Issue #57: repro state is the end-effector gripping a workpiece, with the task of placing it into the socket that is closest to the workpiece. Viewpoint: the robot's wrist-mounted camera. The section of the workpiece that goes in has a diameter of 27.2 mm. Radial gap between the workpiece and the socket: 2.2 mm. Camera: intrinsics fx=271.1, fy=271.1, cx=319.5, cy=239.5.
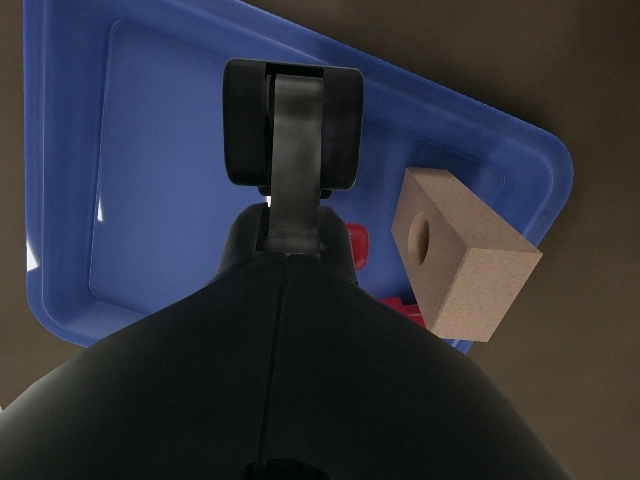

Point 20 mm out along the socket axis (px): (382, 236)
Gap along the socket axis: 28.1 mm
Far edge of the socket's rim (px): (408, 239)
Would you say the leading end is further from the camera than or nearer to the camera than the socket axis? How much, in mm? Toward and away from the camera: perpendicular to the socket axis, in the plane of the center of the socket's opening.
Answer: Further, 3.4 mm
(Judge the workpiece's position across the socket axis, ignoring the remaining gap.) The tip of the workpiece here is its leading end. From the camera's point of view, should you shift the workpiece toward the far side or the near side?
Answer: The near side
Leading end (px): (366, 247)
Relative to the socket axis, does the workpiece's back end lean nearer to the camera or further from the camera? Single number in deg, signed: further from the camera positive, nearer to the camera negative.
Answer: -1
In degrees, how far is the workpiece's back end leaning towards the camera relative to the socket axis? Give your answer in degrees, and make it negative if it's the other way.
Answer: 1
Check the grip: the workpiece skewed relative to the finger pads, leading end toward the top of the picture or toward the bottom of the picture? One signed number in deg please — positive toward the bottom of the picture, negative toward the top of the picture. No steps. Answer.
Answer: 1
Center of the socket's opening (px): (417, 239)
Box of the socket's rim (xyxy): [408, 212, 429, 268]
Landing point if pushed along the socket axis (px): (414, 251)
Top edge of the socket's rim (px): (420, 211)
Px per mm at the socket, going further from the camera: 0.7
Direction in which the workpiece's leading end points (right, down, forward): [1.00, 0.07, 0.03]
